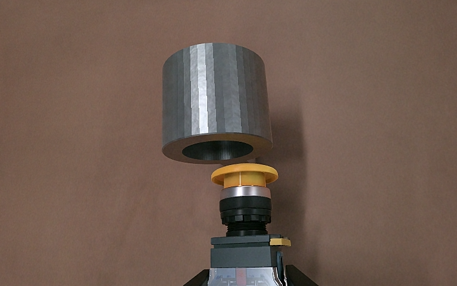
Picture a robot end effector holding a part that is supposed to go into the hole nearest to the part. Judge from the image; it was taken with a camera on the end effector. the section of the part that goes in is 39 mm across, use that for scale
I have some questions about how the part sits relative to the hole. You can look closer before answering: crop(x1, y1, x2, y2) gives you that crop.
crop(110, 46, 350, 286)
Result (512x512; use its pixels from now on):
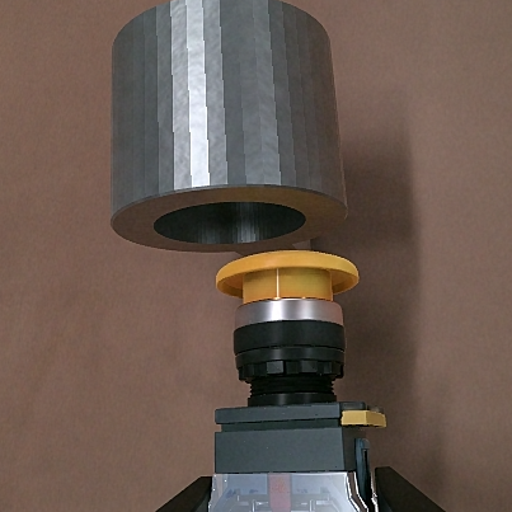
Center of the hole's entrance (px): [230, 225]
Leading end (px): [286, 263]
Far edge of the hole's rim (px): [233, 243]
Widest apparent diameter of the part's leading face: 119 px
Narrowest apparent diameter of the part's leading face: 33 px
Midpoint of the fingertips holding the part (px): [303, 483]
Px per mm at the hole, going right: 3.6
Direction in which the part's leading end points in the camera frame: [-0.03, -0.93, 0.36]
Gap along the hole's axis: 10.9 mm
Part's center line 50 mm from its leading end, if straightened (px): [300, 455]
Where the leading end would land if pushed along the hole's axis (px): [283, 225]
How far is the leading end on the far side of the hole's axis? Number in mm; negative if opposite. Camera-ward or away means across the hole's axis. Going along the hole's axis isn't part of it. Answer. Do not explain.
4.2
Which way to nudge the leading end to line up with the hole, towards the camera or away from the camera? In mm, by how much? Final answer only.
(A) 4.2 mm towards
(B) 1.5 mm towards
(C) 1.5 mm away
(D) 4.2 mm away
A
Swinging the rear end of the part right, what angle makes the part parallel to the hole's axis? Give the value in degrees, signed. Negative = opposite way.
2
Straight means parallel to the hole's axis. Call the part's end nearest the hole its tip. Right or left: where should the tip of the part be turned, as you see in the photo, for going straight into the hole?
left
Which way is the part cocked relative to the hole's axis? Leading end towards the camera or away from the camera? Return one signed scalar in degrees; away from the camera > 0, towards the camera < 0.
4
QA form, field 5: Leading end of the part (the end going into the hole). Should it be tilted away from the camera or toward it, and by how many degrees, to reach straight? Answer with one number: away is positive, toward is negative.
-4°
